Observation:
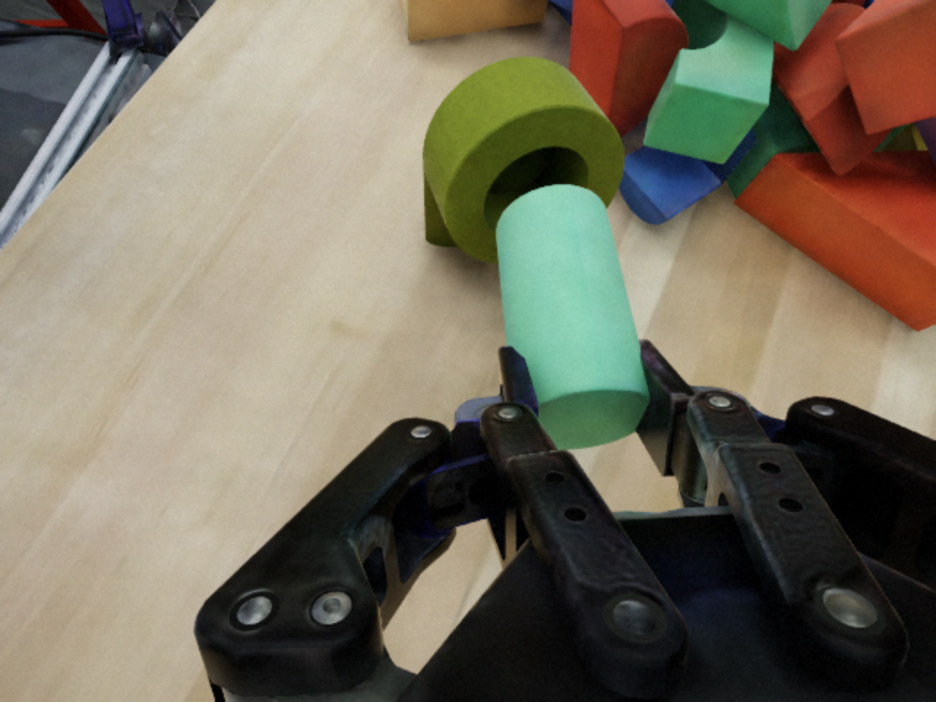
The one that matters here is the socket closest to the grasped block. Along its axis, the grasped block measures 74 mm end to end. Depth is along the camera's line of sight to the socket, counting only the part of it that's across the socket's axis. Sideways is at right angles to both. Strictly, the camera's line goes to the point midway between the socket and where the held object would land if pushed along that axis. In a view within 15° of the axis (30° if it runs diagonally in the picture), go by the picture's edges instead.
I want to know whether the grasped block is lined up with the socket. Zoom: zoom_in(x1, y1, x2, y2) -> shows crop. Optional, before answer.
zoom_in(380, 70, 790, 480)
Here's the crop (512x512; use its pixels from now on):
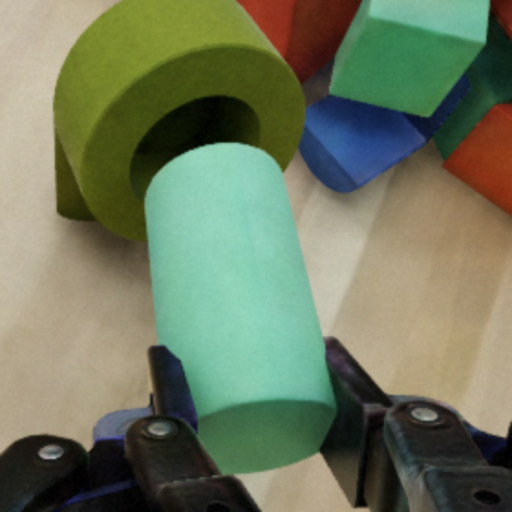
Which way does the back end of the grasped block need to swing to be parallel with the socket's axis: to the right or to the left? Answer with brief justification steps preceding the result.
Leading end at (212, 194)
50 mm back along its center line: (239, 348)
If it were straight, that would be at (293, 335)
The difference has a component of 52.7 px to the left
At about 4.42 px/mm, that's 52.7 / 4.42 = 11.9 mm
Its back end leans asin(11.9 / 50) = 14° that way, so its leading end points to the right
Final answer: right
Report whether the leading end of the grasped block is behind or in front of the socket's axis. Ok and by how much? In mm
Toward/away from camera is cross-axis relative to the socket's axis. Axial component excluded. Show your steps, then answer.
Leading end at (212, 194), socket at (195, 156)
Gap along the axis ≈ 18.7 mm
Pushed straight in, it lands at (188, 151)
Its miss has a component of 8.4 px toward the viewer
Scale that way ≈ 2.53 px/mm
Offset = 8.4 / 2.53 = 3.3 mm
Final answer: in front, 3.3 mm
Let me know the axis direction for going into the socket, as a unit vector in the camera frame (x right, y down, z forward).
[-0.29, -0.78, 0.56]
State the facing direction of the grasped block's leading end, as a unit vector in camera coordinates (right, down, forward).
[-0.04, -0.84, 0.55]
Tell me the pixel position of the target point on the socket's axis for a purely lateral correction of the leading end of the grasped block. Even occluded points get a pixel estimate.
(219, 199)
